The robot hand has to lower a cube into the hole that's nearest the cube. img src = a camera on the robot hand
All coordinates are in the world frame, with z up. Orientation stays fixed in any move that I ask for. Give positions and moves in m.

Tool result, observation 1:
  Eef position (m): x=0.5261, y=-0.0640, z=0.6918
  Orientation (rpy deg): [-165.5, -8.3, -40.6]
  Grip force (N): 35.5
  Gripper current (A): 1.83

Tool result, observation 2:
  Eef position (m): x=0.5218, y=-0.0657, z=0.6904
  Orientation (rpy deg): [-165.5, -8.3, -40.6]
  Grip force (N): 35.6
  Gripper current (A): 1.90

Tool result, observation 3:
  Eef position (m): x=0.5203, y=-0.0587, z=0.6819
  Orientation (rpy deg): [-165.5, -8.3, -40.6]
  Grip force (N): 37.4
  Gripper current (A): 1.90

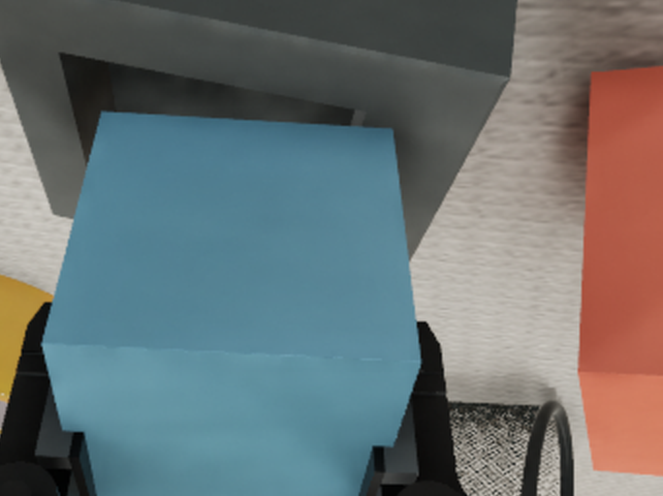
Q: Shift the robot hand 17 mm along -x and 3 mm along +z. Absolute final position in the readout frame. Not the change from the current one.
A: x=0.5033, y=-0.0587, z=0.6849

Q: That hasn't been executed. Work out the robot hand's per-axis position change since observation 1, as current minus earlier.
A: x=-0.0058, y=0.0053, z=-0.0099

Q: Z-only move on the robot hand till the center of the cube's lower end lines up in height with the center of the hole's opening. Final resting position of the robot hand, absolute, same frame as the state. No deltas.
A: x=0.5203, y=-0.0587, z=0.6697
